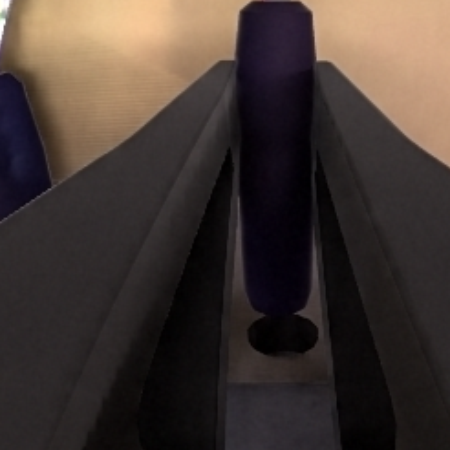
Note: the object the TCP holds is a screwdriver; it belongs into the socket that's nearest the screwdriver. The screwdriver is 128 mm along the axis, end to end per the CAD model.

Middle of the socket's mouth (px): (282, 333)
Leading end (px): (278, 303)
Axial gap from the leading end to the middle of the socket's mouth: 11 mm
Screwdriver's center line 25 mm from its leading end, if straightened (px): (275, 184)
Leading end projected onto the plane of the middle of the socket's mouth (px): (280, 347)
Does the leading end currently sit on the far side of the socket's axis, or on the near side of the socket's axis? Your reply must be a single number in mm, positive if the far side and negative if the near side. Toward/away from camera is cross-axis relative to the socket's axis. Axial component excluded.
-5
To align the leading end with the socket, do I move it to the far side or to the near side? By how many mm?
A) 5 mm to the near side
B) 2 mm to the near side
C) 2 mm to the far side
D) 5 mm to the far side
D
